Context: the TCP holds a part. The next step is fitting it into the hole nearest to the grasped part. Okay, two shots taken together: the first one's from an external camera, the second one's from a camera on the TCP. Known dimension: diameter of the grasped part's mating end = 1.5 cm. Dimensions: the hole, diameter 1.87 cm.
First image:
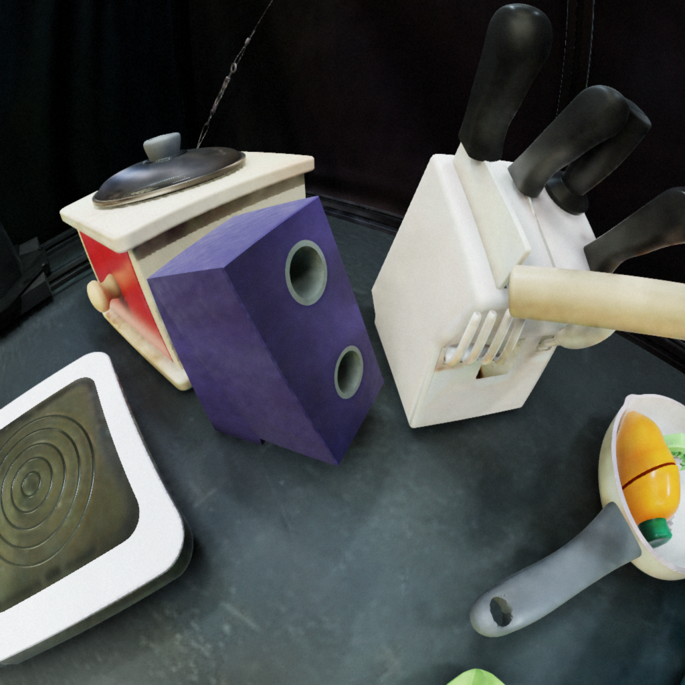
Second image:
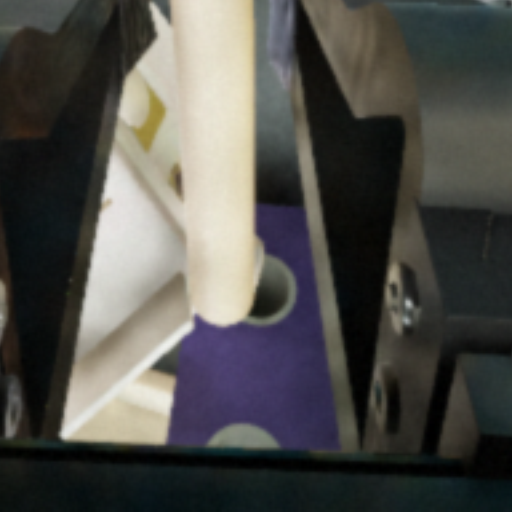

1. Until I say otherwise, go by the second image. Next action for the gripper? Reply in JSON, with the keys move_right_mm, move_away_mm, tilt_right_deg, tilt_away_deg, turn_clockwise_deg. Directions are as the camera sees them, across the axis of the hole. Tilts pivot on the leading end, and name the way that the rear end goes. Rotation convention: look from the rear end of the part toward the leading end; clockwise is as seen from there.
{"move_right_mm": 0.0, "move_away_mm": -8.0, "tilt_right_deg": -2, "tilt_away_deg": 0, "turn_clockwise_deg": 0}
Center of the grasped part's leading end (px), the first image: (511, 291)
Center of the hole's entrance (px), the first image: (307, 272)
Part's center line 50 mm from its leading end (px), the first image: (677, 309)
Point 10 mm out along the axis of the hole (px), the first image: (331, 271)
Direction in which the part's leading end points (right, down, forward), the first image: [-0.82, -0.11, 0.56]
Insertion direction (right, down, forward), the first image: [-0.84, -0.08, 0.54]
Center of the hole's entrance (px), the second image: (243, 472)
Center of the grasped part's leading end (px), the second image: (222, 295)
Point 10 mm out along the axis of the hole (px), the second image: (241, 454)
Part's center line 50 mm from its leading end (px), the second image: (214, 148)
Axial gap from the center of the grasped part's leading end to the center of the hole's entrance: 6.6 cm
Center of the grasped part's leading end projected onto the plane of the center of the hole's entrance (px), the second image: (239, 437)
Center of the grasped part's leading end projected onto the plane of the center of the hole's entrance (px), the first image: (318, 288)
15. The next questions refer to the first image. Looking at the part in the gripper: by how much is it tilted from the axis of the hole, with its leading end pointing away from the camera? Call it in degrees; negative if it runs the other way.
+1
